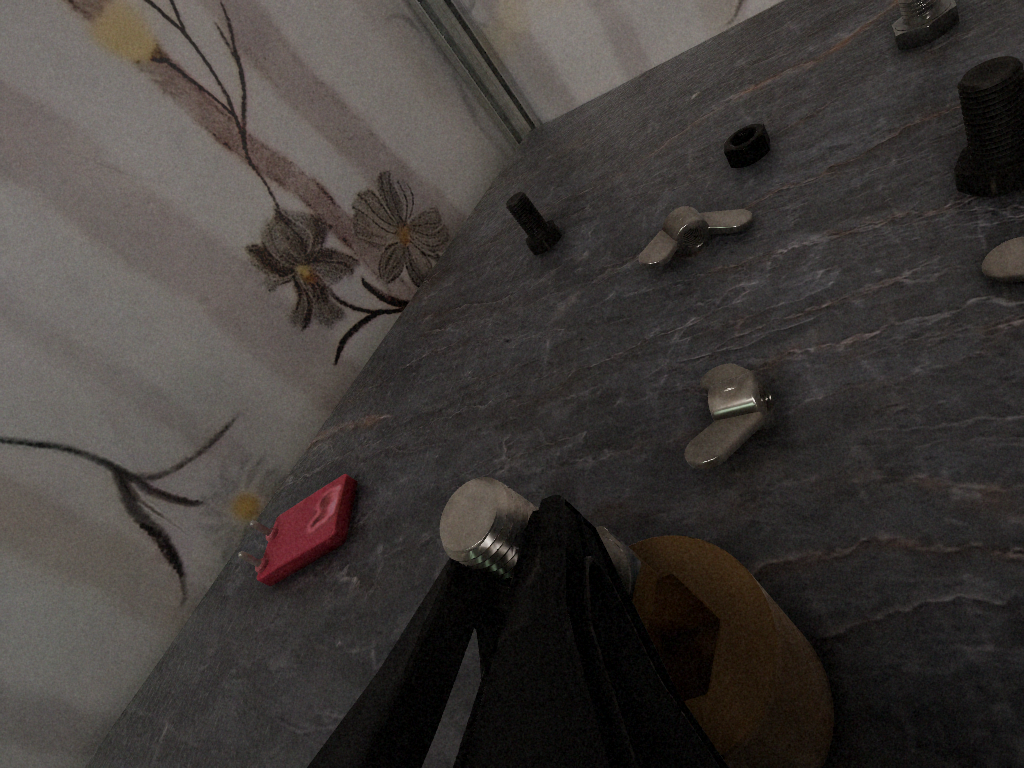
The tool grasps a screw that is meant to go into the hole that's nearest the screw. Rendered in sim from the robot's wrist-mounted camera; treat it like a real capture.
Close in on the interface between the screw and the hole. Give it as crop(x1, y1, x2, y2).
crop(330, 280, 790, 740)
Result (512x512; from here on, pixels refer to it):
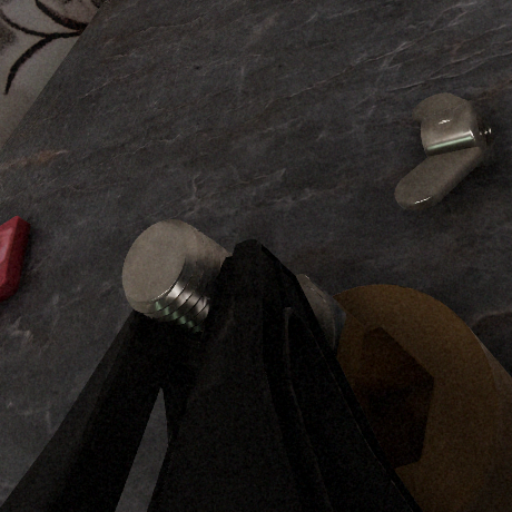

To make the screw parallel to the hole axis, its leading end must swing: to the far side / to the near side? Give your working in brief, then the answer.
Leading end at (307, 353)
30 mm back along its center line: (223, 302)
If it were straight, that would be at (224, 286)
The difference has a component of 8.0 px to the near side
At about 3.98 px/mm, that's 8.0 / 3.98 = 2.0 mm
Its rear end leans asin(2.0 / 30) = 4° that way, so its leading end points to the far side
Answer: Near side

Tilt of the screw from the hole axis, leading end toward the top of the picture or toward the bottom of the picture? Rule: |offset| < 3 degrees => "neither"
Up

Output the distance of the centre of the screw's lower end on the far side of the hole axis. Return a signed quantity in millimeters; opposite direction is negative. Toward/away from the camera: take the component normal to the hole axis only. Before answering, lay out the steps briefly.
Leading end at (307, 353), hole at (364, 399)
Gap along the axis ≈ 12.3 mm
Pushed straight in, it lands at (336, 375)
Its miss has a component of 36.7 px to the far side
Scale that way ≈ 4.36 px/mm
Offset = 36.7 / 4.36 = 8.4 mm
Answer: 8.4

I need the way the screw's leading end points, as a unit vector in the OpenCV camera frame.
[0.60, 0.53, 0.60]

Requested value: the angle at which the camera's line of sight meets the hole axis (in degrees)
31 degrees
